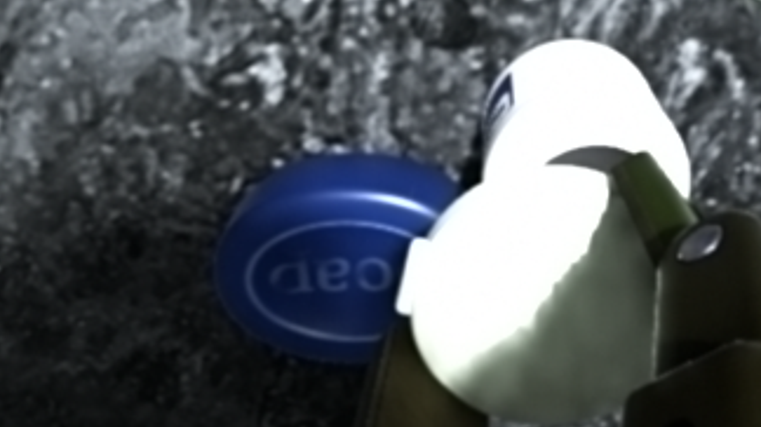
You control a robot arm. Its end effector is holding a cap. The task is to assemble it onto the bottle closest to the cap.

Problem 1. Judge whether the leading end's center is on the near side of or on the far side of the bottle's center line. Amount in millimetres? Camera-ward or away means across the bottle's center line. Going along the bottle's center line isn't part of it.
12.0 mm to the near side

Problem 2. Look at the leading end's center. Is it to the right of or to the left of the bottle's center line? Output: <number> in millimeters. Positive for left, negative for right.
10.9

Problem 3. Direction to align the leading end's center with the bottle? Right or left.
right

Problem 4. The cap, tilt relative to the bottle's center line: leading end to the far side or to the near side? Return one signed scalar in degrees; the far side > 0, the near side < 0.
-0.2

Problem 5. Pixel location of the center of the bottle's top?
(593, 217)

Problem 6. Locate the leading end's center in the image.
(549, 290)

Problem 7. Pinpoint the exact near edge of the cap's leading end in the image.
(520, 168)

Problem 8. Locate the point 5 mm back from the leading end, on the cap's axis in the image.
(551, 306)

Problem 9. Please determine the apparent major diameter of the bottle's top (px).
172

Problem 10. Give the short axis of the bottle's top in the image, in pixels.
153

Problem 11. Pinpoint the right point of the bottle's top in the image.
(678, 199)

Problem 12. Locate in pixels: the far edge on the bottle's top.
(608, 290)

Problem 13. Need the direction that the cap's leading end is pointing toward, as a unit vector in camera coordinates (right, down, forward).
[-0.05, -0.42, 0.90]

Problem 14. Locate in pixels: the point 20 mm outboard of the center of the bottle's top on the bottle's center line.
(606, 260)

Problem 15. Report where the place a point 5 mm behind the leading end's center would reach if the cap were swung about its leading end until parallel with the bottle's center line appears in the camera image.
(551, 306)

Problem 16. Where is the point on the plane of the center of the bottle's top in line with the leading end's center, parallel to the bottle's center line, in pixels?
(533, 178)

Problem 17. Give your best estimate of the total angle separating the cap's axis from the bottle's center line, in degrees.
0.2
